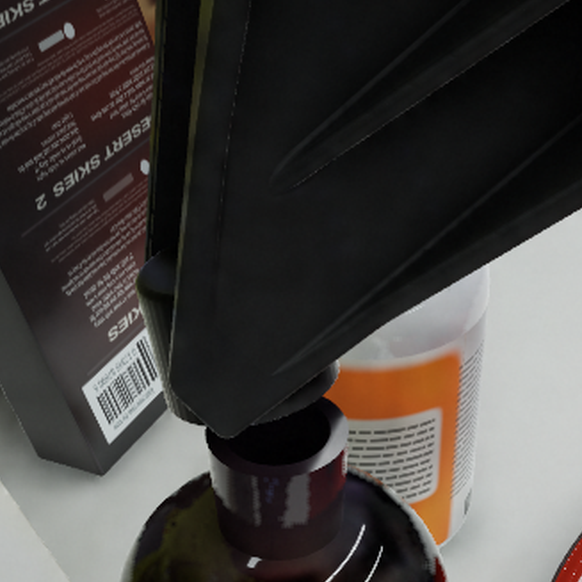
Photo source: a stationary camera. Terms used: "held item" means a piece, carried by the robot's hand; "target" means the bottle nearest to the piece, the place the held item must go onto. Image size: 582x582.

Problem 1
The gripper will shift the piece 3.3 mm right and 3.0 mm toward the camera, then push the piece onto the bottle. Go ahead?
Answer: Not yet. Swing the piece's back end 9.5° right and 10.7° toward the camera, pivoting on its leading end. Then make that move, and guide it straight on.
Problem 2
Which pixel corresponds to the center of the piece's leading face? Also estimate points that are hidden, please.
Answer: (253, 384)
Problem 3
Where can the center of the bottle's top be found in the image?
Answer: (277, 430)
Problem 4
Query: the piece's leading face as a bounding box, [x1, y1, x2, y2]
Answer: [167, 343, 339, 429]
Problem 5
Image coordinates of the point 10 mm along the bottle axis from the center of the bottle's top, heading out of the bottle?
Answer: (274, 377)
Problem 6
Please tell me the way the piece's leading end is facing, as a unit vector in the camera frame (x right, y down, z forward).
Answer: [0.15, 0.81, 0.57]
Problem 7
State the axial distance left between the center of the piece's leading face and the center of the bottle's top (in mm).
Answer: 6.7 mm
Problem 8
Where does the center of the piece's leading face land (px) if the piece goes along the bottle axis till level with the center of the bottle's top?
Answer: (255, 418)
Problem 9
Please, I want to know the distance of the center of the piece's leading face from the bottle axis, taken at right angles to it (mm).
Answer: 4.5 mm
